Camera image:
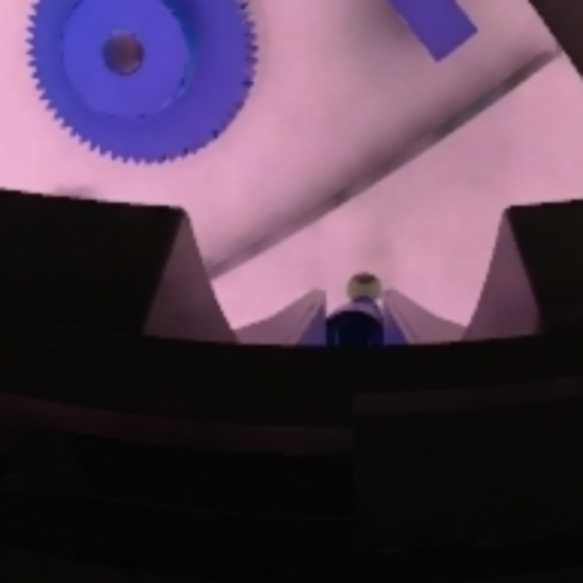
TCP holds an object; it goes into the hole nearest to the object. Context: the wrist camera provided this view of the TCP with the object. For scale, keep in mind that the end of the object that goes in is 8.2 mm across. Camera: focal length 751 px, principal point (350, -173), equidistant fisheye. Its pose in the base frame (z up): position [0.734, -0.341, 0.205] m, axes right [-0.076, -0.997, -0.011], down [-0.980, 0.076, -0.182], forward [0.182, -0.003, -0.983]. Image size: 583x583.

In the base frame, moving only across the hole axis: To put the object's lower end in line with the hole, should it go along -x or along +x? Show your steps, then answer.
Move right ≈ 0.5 mm, along [-0.06, -1.00, 0.00]
Move farther from the camera ≈ 2.7 mm, along [-1.00, 0.06, 0.00]
x: 0.5 × -0.06 + 2.7 × -1.0 = -2.7 mm
Final answer: -x
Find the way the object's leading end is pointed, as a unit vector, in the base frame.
[-0.26, -0.06, -0.96]
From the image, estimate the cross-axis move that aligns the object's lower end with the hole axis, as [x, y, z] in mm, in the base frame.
[-2.7, -0.4, 0.0]
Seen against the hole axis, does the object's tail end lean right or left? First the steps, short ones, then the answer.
Leading end at (362, 312)
20 mm back along its center line: (355, 331)
If it were straight, that would be at (362, 353)
The difference has a component of 7.3 px left
At about 4.93 px/mm, that's 7.3 / 4.93 = 1.5 mm
Its tail end leans asin(1.5 / 20) = 4° that way, so its leading end points right
Final answer: Left
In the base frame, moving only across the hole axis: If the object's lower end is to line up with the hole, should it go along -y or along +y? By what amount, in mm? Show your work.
Move right ≈ 0.5 mm, along [-0.06, -1.00, 0.00]
Move farther from the camera ≈ 2.7 mm, along [-1.00, 0.06, 0.00]
y: 0.5 × -1.0 + 2.7 × 0.06 = -0.3 mm
Final answer: 0.3 mm -y
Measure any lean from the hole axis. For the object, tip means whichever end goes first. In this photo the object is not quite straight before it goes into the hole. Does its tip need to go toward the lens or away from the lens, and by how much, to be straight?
Toward the lens, 15°
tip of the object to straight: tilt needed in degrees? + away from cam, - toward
-15°
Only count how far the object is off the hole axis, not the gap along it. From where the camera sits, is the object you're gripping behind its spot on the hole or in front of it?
In front
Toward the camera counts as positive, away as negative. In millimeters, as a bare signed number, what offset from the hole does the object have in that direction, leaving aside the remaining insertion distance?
2.7
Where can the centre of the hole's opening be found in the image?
(364, 289)
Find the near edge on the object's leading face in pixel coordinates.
(362, 296)
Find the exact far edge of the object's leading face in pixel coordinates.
(362, 329)
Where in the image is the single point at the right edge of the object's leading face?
(380, 312)
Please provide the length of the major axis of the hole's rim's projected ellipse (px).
36
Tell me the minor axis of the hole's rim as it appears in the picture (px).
30
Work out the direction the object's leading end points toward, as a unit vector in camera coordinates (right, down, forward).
[0.09, 0.42, 0.90]
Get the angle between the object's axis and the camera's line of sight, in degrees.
13
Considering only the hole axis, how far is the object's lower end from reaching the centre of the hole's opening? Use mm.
19.6 mm
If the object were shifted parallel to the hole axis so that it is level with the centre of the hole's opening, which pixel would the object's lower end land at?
(362, 280)
